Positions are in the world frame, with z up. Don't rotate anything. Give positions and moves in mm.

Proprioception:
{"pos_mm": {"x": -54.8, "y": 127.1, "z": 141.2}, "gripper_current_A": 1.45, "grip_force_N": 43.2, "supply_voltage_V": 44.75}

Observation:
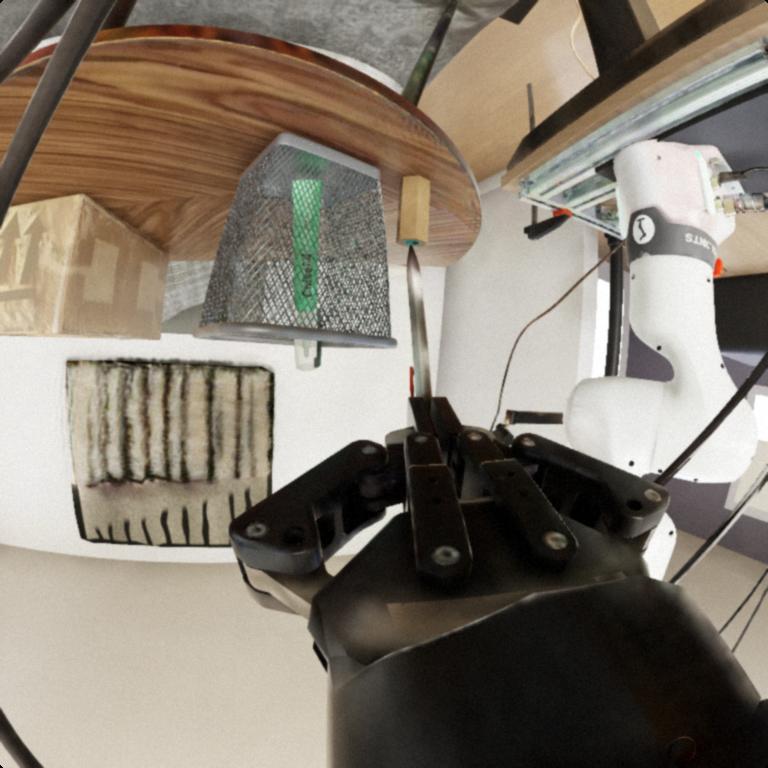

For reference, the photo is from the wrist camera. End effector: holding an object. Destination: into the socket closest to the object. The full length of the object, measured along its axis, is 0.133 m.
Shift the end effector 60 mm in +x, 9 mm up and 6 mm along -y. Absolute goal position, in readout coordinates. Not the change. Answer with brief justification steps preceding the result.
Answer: Now at {"x": -54.8, "y": 127.1, "z": 141.2}
Move by {"x": 60.0, "y": -6.0, "z": 9.0}
x: -54.8 + 60.0 = 5.2
y: 127.1 - 6.0 = 121.1
z: 141.2 + 9.0 = 150.2
Final answer: {"x": 5.2, "y": 121.1, "z": 150.2}
